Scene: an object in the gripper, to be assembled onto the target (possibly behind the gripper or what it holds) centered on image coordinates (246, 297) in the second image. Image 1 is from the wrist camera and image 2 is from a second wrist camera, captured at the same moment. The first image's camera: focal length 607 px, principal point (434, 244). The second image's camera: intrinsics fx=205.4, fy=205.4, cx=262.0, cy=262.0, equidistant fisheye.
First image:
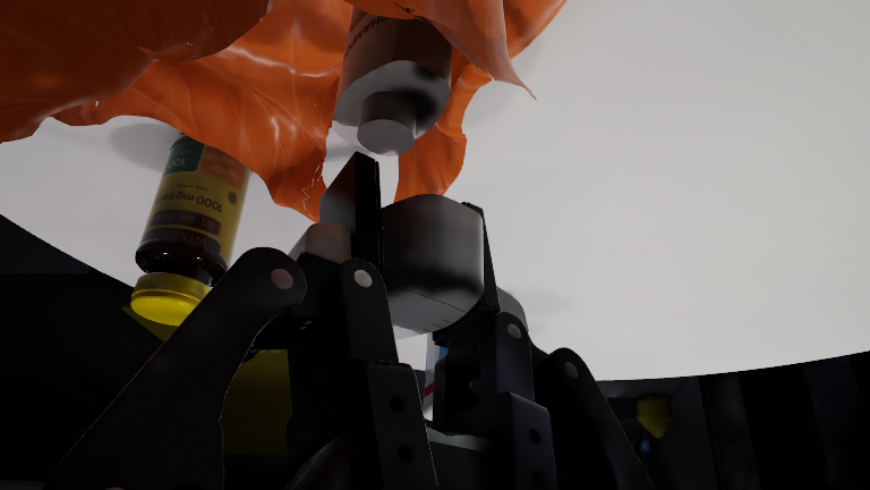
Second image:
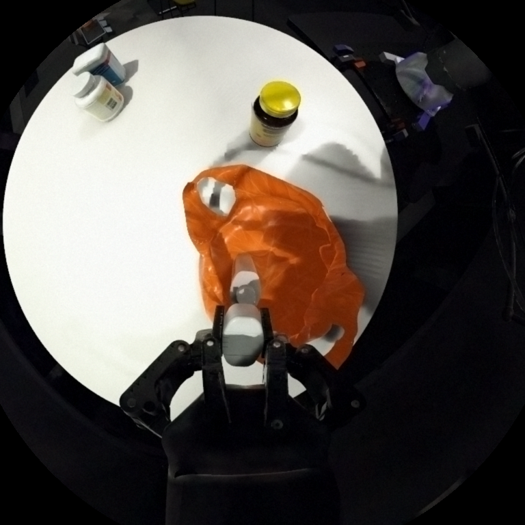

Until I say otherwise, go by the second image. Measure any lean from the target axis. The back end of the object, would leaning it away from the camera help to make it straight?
No

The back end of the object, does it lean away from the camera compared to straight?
Yes

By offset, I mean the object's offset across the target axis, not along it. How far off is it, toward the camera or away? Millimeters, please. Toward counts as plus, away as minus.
-9.9 mm

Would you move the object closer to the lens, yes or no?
Yes

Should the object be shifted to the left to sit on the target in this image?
No

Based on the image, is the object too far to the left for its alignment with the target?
Yes
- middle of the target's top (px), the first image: (385, 138)
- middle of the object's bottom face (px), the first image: (408, 239)
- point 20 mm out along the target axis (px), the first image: (380, 191)
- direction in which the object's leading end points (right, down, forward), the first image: [0.03, -0.86, 0.52]
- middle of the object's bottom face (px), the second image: (241, 328)
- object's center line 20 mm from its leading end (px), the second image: (242, 344)
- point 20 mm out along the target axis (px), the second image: (247, 306)
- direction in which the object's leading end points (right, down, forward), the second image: [-0.12, -0.26, 0.96]
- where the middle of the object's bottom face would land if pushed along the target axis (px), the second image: (240, 307)
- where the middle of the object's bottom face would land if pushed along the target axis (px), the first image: (417, 127)

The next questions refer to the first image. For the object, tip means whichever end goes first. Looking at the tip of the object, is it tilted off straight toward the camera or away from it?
Away

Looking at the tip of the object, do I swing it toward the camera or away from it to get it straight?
Toward
